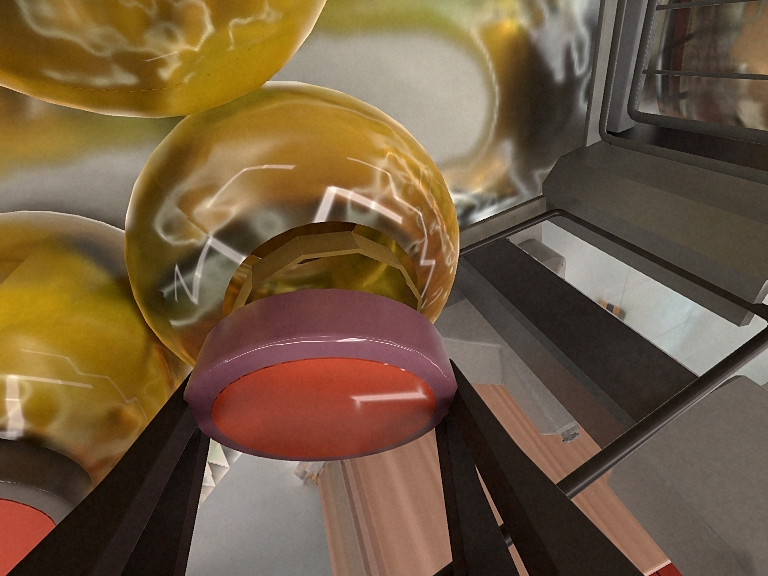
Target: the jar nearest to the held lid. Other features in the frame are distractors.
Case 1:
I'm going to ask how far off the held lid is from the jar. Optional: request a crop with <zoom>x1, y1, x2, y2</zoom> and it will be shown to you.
<zoom>110, 170, 510, 570</zoom>
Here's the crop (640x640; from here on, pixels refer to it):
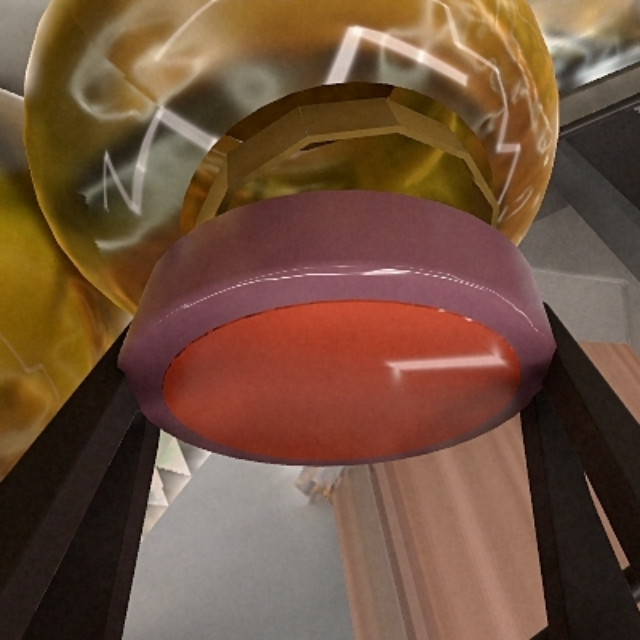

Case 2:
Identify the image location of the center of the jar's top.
x=359, y=260

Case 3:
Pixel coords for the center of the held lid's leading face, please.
x=351, y=321

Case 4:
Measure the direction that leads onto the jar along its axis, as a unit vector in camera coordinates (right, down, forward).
[-0.32, -0.55, 0.77]

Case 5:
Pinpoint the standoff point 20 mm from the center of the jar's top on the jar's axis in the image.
x=383, y=334

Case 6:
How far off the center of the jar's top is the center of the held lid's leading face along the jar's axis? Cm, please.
1.10 cm

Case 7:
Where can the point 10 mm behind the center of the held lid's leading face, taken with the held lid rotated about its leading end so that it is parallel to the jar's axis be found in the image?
x=362, y=363

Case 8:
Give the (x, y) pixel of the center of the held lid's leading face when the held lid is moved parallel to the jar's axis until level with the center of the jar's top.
x=341, y=282

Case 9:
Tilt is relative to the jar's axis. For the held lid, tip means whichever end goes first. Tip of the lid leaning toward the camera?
Yes

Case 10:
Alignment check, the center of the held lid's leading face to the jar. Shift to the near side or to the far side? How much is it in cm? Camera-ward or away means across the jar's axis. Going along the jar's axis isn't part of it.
0.45 cm to the near side

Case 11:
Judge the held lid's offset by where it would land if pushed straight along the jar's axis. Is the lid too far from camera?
Yes

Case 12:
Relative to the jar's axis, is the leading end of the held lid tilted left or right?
right

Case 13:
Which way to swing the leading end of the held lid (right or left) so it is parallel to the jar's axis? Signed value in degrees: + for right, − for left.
-13.6

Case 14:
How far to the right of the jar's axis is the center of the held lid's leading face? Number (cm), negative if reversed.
-0.49

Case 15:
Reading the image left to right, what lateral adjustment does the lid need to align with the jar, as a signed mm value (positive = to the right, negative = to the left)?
+4.9 mm
